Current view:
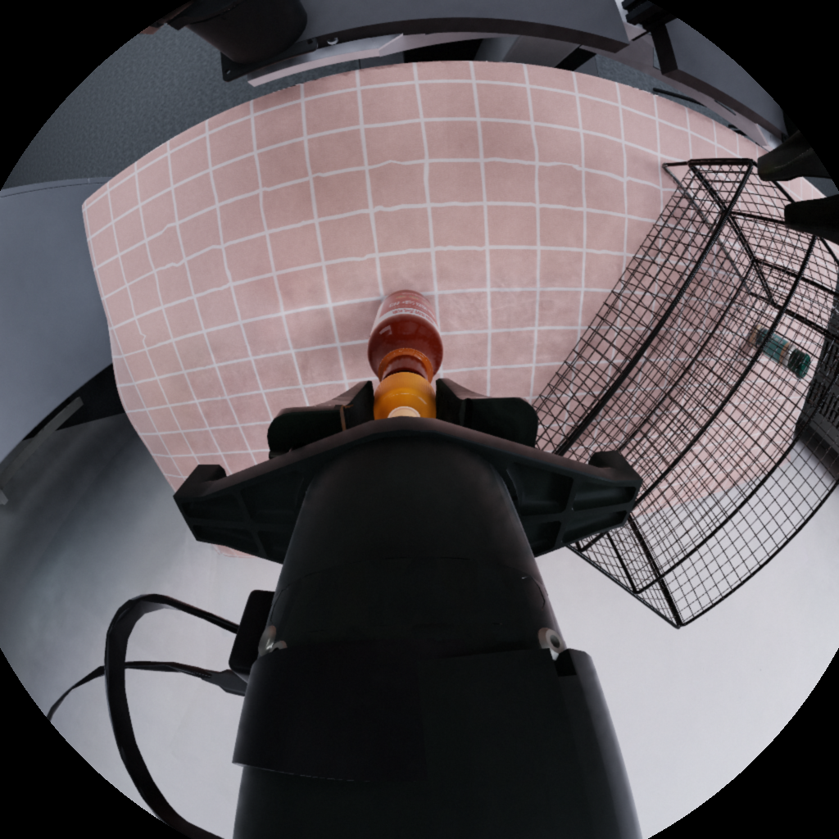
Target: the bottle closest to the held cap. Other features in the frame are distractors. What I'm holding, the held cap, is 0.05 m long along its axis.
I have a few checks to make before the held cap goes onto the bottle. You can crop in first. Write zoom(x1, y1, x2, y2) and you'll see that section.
zoom(360, 320, 480, 440)
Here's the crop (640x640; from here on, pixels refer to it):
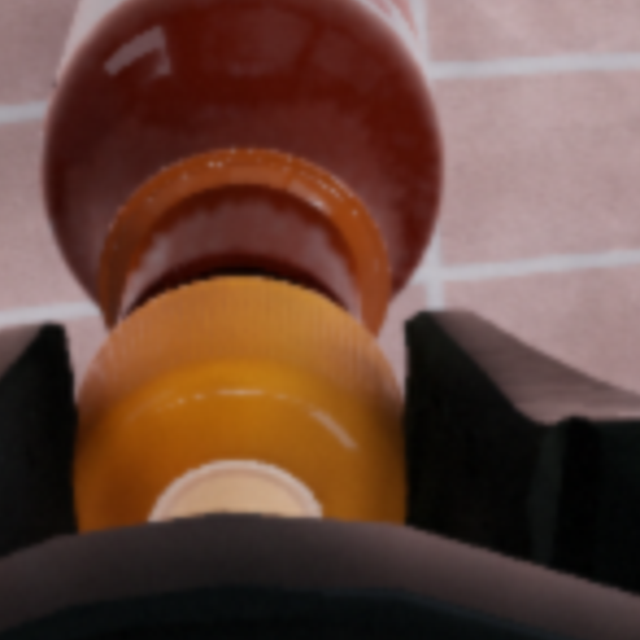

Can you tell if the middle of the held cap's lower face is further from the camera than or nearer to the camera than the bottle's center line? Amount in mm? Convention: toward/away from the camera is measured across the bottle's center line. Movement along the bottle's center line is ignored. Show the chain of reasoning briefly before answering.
Leading end at [239, 429], bottle at [238, 366]
Gap along the axis ≈ 4.5 mm
Pushed straight on, it lands at [240, 407]
Its miss has a component of 40.3 px further from the camera
Scale that way ≈ 8.92 px/mm
Offset = 40.3 / 8.92 = 4.5 mm
So: Further, 4.5 mm

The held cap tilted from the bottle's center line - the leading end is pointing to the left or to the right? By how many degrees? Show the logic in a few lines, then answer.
Leading end at [239, 429]
10 mm back along its center line: [240, 477]
If it were straight, that would be at [238, 484]
The difference has a component of 1.8 px to the right
At about 10.83 px/mm, that's 1.8 / 10.83 = 0.2 mm
Its rear end leans asin(0.2 / 10) = 1° that way, so its leading end points to the left
So: Left, 1 deg

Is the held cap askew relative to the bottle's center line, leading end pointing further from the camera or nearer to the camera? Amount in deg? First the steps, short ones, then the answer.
If it were straight, the held cap would be seen about 30° from end-on
It's seen about 26° from end-on
Its rear end leans 30 - 26 = 4° nearer to the camera, so its leading end points further from the camera
So: Further, 4 deg
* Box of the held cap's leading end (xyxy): [74, 274, 404, 573]
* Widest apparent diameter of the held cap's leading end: 330 px
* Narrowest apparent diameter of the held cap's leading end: 297 px
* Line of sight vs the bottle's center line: 28 deg
